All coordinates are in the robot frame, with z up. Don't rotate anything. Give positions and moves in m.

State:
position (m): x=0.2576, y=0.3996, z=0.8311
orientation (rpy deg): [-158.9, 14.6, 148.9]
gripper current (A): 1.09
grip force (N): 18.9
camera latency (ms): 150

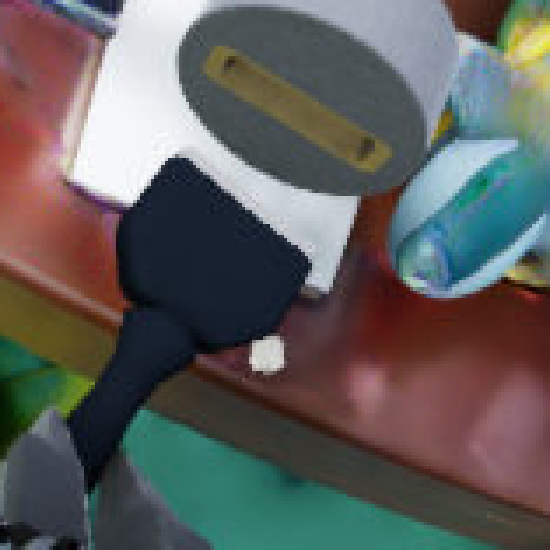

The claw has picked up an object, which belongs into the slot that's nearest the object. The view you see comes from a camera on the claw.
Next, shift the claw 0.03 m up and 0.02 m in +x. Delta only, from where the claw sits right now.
x=0.0200, y=0.0000, z=0.0300
